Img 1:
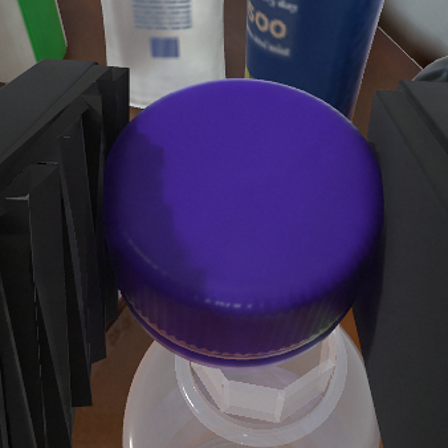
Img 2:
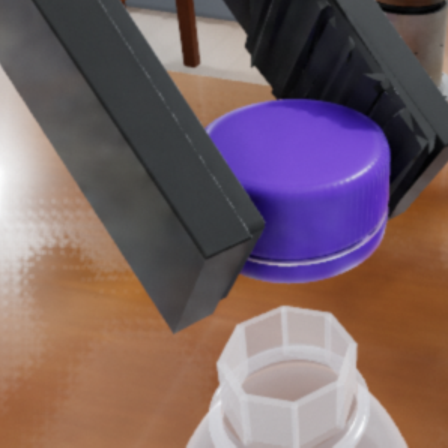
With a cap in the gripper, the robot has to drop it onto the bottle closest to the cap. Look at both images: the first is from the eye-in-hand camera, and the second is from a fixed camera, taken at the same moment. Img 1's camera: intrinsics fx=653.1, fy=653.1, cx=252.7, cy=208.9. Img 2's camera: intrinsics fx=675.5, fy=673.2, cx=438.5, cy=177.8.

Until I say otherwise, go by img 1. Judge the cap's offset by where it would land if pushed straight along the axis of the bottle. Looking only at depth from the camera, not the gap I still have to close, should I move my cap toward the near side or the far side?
Toward the far side.

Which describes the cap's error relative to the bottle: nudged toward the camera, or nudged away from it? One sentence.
It's nudged toward the camera.

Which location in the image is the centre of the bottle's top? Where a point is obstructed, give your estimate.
x=265, y=322

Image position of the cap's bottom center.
x=238, y=255

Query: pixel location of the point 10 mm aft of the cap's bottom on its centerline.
x=242, y=210

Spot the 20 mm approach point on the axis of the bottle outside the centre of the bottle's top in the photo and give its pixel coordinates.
x=274, y=261

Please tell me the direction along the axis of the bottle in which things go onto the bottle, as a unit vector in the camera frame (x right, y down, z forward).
[-0.04, 0.55, 0.83]

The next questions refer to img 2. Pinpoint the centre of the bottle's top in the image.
x=288, y=352

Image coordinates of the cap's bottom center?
x=297, y=222

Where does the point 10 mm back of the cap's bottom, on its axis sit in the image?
x=294, y=173

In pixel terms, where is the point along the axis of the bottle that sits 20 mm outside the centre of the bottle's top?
x=284, y=269

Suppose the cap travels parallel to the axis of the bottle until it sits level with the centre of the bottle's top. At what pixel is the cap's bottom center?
x=301, y=331

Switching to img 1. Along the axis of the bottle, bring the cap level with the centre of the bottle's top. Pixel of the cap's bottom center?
x=234, y=337
